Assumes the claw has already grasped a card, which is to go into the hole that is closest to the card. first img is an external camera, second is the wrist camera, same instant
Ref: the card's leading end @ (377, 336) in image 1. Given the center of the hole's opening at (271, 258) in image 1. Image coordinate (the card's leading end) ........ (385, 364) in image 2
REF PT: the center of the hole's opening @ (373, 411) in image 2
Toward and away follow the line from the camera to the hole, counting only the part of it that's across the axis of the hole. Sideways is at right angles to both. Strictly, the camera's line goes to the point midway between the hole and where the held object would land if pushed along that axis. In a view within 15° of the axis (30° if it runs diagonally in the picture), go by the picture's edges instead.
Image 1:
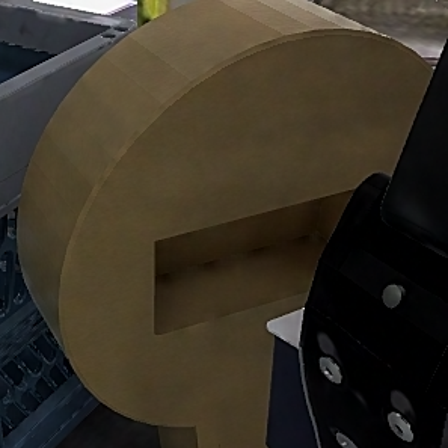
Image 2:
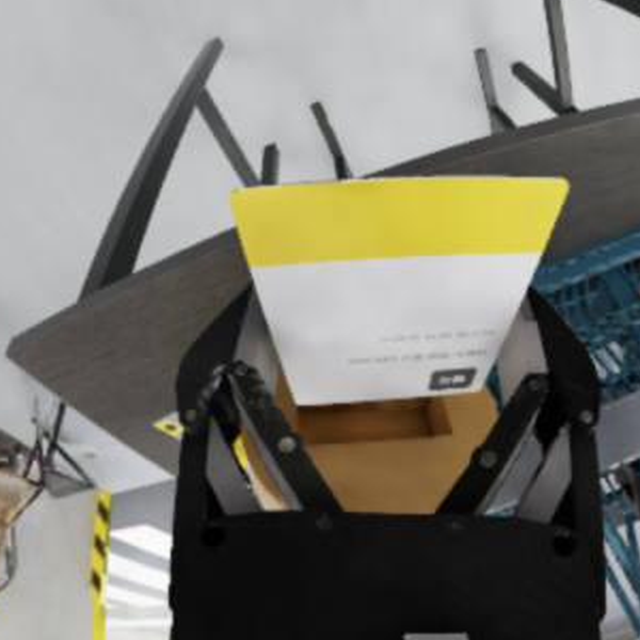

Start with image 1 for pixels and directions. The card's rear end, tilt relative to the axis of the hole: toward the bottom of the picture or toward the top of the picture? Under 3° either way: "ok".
Up
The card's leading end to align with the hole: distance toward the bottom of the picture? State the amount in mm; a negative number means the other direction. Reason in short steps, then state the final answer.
Leading end at (377, 336), hole at (271, 258)
Gap along the axis ≈ 41.5 mm
Pushed straight in, it lands at (275, 245)
Its miss has a component of 12.9 px toward the top of the picture
Scale that way ≈ 3.77 px/mm
Offset = 12.9 / 3.77 = 3.4 mm
Final answer: 3.4
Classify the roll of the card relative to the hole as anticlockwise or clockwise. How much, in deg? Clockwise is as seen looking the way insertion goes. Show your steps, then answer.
Across its leading end, its midline runs from (369, 390) to (384, 276)
Matched to the hole, that would run from (372, 389) to (382, 278)
So it's rolled about 3° clockwise
Final answer: Clockwise, 3°
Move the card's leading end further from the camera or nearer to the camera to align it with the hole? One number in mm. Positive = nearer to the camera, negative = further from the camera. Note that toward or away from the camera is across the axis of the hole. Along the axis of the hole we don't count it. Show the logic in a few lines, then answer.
Image 1: leading end at (377, 336), hole at (271, 258)
Image 2: leading end at (385, 364), hole at (373, 411)
Let g be the gap along the axis, d the offset away from image 1's camera, and s the offset downward in image 1
s ≈ -3.4 mm
In image 1 it looks 29.5 mm out along the axis: 0.75 g + 0.66 d + 0.01 s = 29.5
In image 2 it looks 0.6 mm across the axis (right is positive): -0.88 d + 0.48 s = 0.6
Solving: g = 41.6 mm, d = -2.5 mm
Final answer: -2.5
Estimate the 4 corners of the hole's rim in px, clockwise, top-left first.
(155, 240), (391, 179), (369, 273), (152, 337)
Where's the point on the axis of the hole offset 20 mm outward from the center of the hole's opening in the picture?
(315, 299)
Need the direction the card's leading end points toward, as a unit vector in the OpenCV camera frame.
[-0.47, -0.37, 0.80]
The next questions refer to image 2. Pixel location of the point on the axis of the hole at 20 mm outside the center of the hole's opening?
(378, 386)
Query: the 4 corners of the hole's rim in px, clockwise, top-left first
(294, 386), (438, 380), (453, 435), (298, 445)
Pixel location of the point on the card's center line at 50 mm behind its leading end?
(389, 287)
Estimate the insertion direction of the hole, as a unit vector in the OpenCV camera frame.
[-0.14, 0.65, 0.75]
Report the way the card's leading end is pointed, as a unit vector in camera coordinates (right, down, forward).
[-0.02, 0.51, 0.86]
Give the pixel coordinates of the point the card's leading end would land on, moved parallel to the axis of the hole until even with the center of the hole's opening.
(372, 419)
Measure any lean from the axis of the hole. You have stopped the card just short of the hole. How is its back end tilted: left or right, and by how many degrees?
Left, 5°
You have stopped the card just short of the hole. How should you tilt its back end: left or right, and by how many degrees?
Right, 5°
